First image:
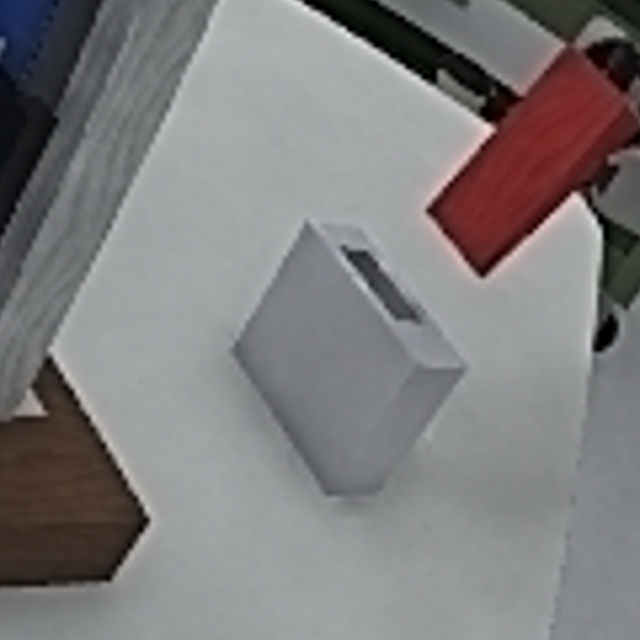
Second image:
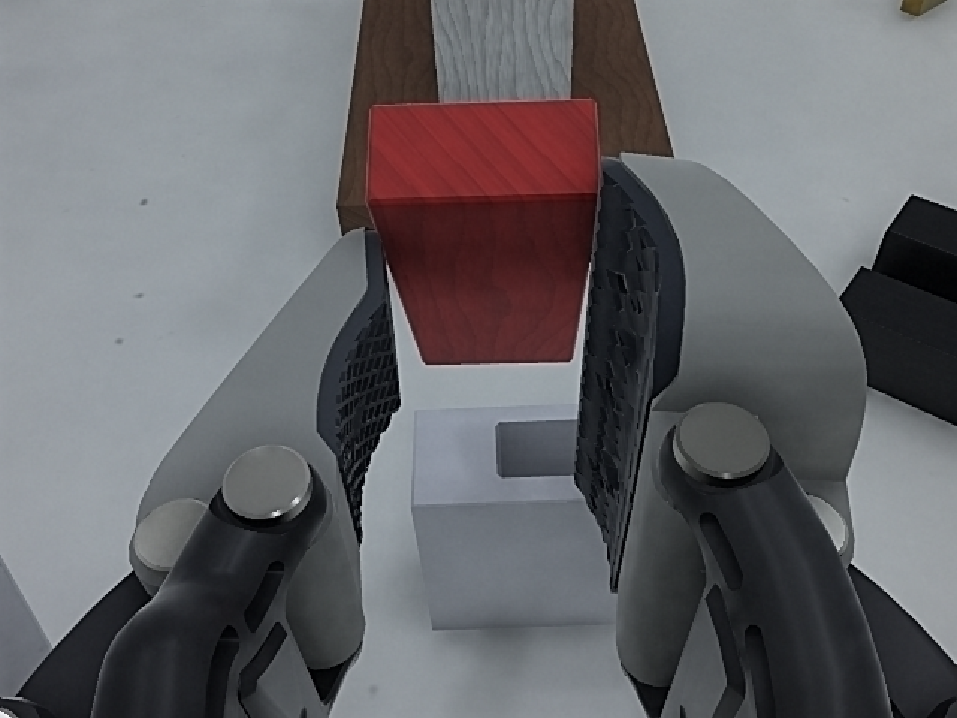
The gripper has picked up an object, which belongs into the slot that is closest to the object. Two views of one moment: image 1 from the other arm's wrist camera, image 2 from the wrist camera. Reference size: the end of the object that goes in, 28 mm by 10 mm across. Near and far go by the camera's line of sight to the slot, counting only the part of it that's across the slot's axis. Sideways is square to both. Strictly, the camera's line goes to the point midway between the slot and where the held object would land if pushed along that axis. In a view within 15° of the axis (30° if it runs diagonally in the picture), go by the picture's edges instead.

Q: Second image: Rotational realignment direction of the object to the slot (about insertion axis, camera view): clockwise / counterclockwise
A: counterclockwise
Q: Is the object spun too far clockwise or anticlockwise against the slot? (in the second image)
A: clockwise
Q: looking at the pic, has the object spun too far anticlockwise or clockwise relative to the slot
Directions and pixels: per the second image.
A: clockwise
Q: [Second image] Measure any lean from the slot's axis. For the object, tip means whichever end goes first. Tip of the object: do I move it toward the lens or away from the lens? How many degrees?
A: Toward the lens, 21°
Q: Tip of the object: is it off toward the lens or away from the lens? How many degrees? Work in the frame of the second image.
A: Away from the lens, 21°
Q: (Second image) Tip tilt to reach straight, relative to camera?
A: 21° toward the camera.
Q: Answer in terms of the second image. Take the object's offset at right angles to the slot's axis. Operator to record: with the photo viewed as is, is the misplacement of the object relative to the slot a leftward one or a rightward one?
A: Leftward
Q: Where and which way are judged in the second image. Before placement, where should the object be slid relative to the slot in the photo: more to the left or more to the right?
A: It should be slid more to the right.
